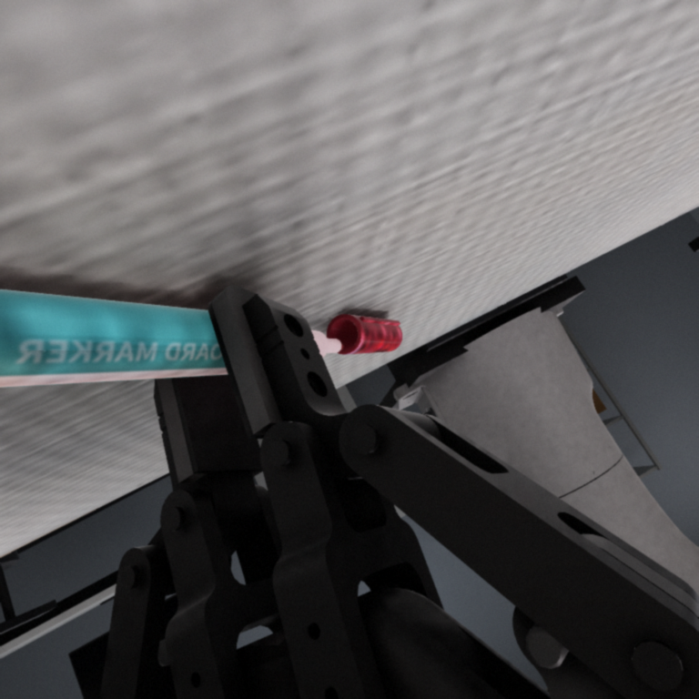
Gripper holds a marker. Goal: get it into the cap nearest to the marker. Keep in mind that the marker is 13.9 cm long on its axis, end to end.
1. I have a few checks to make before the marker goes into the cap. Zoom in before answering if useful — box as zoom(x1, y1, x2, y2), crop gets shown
zoom(280, 300, 380, 400)
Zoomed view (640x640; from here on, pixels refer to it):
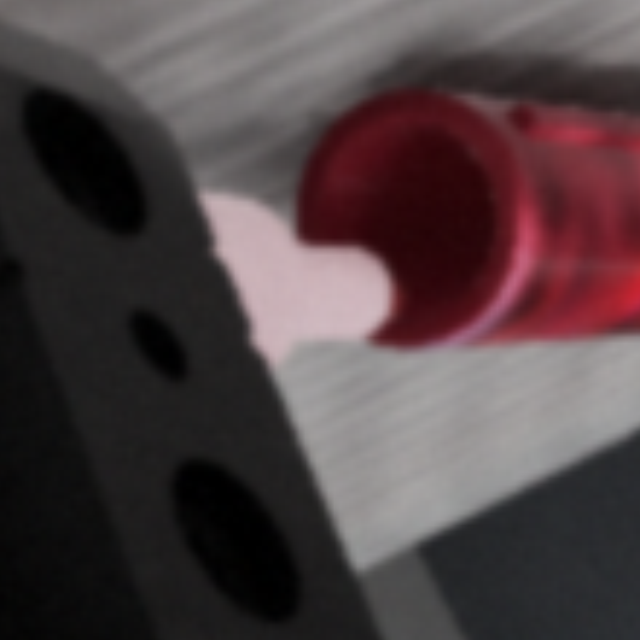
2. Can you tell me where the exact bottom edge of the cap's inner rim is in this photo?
[403, 317]
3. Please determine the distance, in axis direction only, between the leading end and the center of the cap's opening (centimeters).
0.21 cm
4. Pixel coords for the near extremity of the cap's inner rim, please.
[492, 220]
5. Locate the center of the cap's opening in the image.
[404, 218]
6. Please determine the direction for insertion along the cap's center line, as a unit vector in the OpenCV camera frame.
[0.45, -0.01, 0.89]
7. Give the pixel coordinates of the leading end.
[391, 294]
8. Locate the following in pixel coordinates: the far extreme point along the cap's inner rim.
[319, 217]
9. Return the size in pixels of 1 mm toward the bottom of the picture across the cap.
16.9
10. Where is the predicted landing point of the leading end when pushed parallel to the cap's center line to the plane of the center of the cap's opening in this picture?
[407, 294]
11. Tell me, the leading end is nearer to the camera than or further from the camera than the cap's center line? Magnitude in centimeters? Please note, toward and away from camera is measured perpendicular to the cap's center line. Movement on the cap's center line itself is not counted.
Nearer, 0.03 cm
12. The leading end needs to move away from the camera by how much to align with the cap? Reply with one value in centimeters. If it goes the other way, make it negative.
0.03
